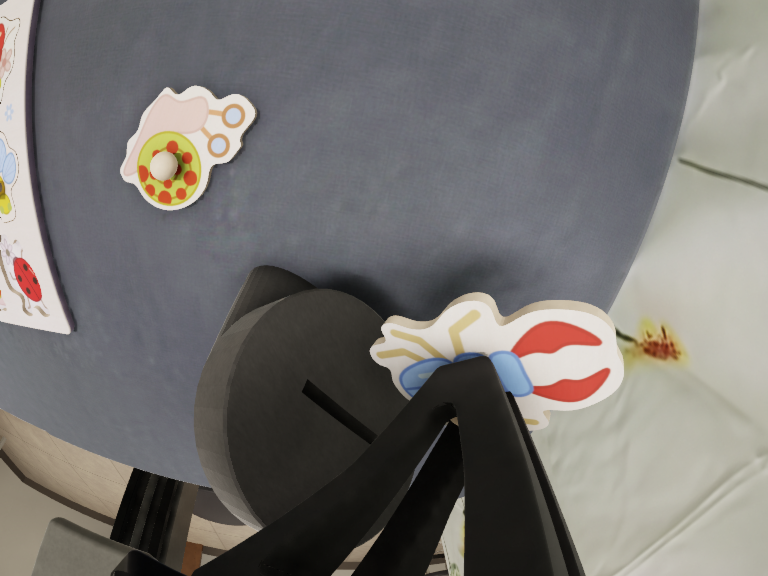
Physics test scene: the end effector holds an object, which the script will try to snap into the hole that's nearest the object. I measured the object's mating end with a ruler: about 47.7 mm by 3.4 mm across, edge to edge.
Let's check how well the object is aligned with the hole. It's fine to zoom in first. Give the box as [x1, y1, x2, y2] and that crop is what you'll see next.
[160, 116, 620, 576]
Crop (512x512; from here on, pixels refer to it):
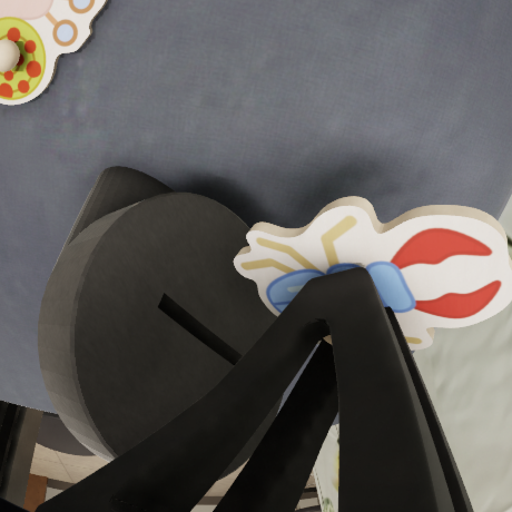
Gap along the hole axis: 24.8 mm
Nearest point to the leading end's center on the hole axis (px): (275, 339)

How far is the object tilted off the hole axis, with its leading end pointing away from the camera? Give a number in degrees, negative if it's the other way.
+9

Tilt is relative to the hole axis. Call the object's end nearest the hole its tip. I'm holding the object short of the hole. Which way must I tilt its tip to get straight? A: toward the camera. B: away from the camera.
A
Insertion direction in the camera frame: [-0.80, 0.25, 0.55]

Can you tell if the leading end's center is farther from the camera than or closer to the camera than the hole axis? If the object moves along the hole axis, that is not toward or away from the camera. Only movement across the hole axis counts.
Closer

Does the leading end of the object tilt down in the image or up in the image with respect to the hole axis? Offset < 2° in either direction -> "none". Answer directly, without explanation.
none
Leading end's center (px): (266, 300)

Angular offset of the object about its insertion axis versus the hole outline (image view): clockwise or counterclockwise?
clockwise

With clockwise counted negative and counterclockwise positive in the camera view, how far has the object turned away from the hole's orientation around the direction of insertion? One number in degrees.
-13°
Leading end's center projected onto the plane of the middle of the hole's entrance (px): (203, 306)
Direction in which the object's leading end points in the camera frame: [-0.69, 0.28, 0.67]

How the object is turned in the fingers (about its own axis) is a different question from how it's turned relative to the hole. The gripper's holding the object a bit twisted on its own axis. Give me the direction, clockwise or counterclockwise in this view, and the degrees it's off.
Clockwise, 8°

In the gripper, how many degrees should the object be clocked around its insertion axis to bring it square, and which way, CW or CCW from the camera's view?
8° CCW
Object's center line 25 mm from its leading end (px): (340, 291)
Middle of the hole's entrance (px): (211, 340)
